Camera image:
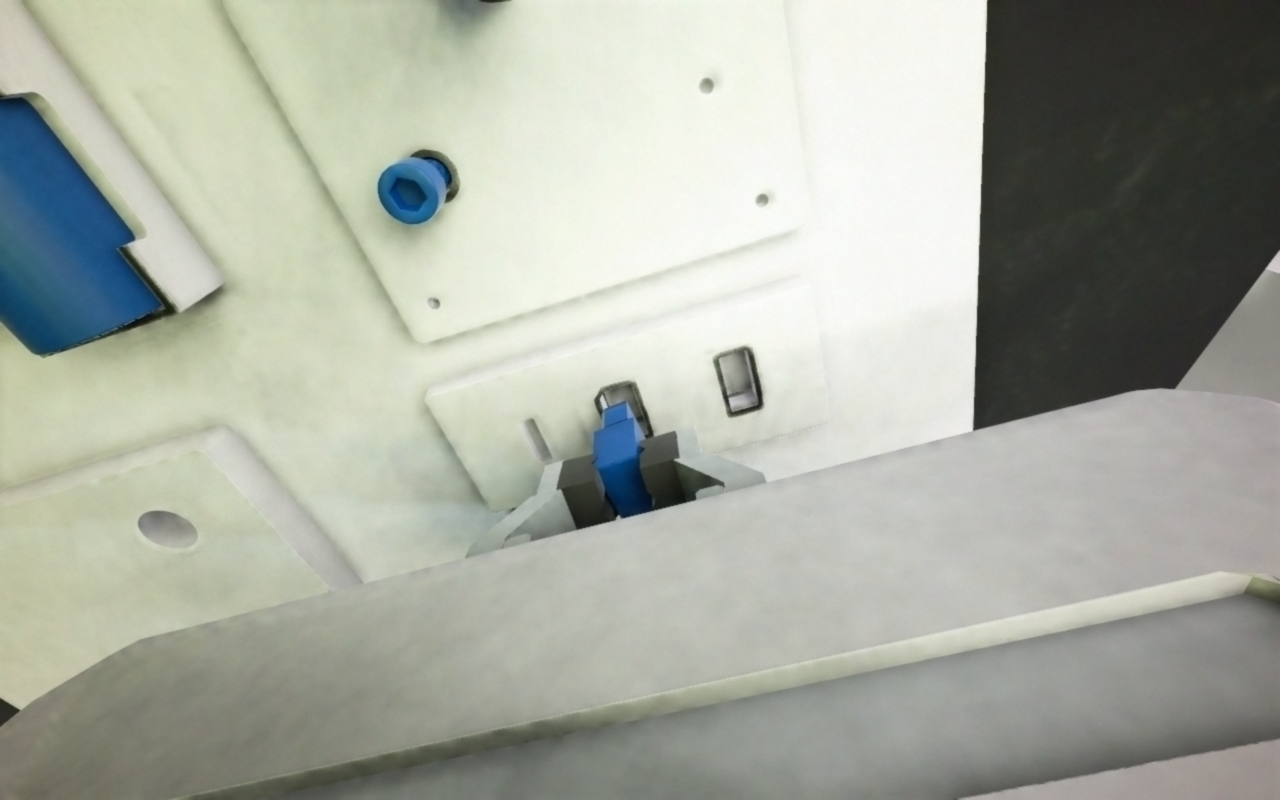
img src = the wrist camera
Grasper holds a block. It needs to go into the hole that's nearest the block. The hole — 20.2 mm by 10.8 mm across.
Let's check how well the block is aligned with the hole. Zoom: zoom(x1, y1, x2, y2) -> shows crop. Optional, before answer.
zoom(500, 320, 710, 530)
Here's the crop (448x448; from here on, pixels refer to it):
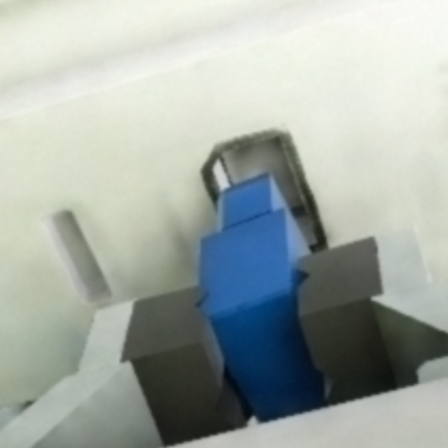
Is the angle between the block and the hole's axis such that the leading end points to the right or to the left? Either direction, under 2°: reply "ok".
ok
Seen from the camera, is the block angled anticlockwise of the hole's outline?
Yes
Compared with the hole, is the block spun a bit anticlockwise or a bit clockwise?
anticlockwise
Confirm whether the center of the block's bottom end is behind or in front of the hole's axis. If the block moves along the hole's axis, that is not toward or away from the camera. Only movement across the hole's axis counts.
in front
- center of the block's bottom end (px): (265, 228)
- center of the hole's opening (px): (263, 202)
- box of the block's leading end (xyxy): [212, 171, 316, 283]
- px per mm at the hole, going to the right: 6.9
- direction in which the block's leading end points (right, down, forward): [-0.05, -0.53, 0.85]
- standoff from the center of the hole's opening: 13.5 mm
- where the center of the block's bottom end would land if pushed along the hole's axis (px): (261, 174)
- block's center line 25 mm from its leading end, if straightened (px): (274, 352)
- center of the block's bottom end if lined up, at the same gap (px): (267, 257)
